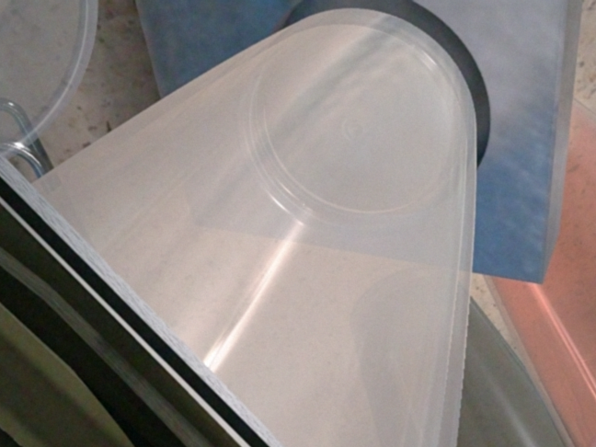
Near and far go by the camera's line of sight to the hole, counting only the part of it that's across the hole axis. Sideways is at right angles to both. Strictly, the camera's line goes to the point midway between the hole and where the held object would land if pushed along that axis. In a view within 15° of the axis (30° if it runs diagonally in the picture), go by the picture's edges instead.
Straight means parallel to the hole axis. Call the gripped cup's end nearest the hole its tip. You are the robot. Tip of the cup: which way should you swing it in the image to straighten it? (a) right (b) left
a
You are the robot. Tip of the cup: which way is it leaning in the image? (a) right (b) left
b
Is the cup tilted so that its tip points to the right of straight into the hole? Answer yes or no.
no
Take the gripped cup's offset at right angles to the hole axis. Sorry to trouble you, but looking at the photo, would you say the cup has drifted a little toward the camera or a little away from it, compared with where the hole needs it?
away
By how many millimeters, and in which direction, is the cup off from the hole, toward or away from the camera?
1.5 mm away from the camera
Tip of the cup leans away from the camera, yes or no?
Yes
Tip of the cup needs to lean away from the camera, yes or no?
No
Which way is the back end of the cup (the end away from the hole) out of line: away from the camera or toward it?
Toward it
